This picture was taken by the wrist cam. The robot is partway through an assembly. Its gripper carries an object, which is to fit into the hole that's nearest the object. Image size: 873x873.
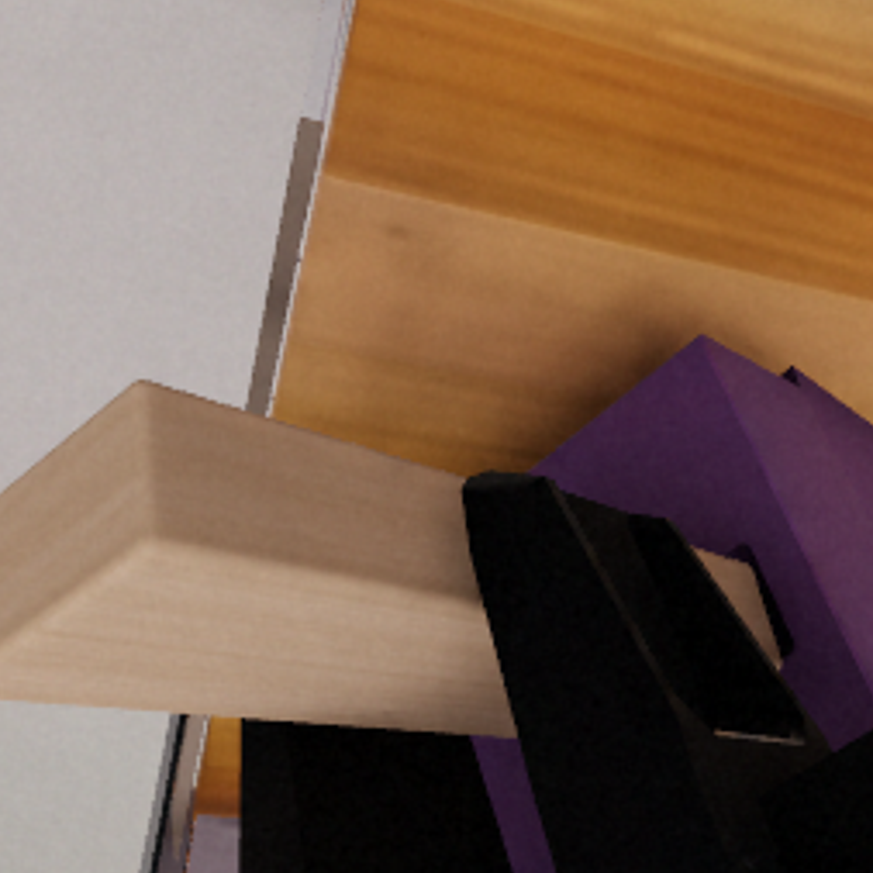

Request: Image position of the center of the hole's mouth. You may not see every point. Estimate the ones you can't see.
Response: (685, 650)
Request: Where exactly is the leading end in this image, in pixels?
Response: (683, 656)
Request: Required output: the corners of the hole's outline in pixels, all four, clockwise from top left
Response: (586, 650), (747, 539), (797, 649), (625, 758)
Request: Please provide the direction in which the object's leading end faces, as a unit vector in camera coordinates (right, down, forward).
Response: [0.59, 0.26, 0.76]
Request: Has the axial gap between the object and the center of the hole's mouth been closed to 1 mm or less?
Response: Yes
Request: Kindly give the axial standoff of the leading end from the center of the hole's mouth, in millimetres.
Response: 1 mm
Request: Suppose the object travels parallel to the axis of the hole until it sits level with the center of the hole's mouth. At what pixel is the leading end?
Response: (686, 656)
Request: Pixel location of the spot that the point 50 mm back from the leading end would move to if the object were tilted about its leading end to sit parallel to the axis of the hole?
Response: (407, 609)
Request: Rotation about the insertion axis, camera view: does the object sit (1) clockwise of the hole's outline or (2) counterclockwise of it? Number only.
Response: 1
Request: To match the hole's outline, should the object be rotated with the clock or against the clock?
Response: against
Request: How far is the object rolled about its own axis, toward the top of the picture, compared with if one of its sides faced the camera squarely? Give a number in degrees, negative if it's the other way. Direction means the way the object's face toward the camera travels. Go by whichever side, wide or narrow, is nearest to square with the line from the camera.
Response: 30
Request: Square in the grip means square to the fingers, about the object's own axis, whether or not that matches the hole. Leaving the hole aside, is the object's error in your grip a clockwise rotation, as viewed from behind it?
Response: Yes
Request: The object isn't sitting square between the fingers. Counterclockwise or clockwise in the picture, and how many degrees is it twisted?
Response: Clockwise, 7°
